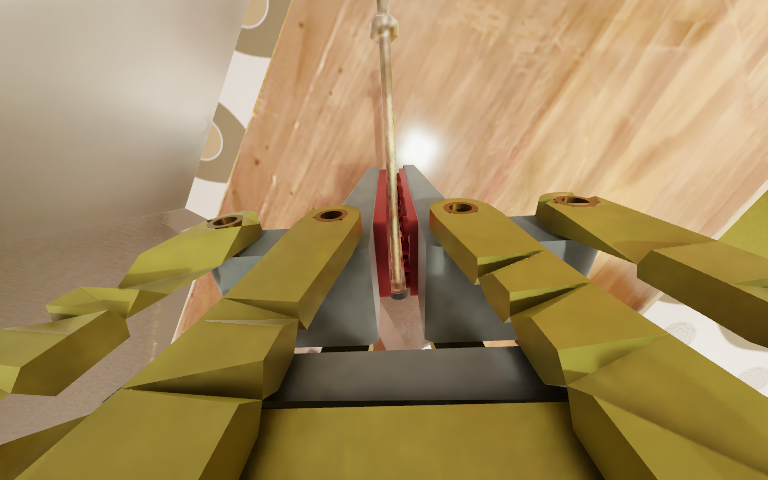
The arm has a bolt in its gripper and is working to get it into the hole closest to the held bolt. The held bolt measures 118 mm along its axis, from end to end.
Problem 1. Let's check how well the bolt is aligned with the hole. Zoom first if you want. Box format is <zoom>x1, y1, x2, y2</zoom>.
<zoom>340, 230, 440, 330</zoom>
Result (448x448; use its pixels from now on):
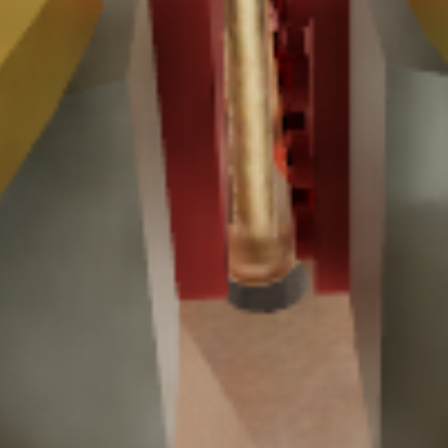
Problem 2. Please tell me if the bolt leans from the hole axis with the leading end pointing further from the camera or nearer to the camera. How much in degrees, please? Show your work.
If it were straight, the bolt would be seen about 50° from end-on
It's seen about 61° from end-on
Its rear end leans 61 - 50 = 11° further from the camera, so its leading end points nearer to the camera
Answer: nearer, 11°
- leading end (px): [258, 269]
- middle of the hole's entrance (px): [262, 280]
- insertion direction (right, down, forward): [0.07, 0.87, 0.48]
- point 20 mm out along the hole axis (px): [253, 130]
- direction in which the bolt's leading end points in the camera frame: [0.06, 0.95, 0.30]
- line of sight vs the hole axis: 49°
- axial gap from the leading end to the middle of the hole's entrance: 1.9 mm
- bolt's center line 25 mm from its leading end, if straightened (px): [246, 73]
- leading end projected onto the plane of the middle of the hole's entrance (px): [259, 282]
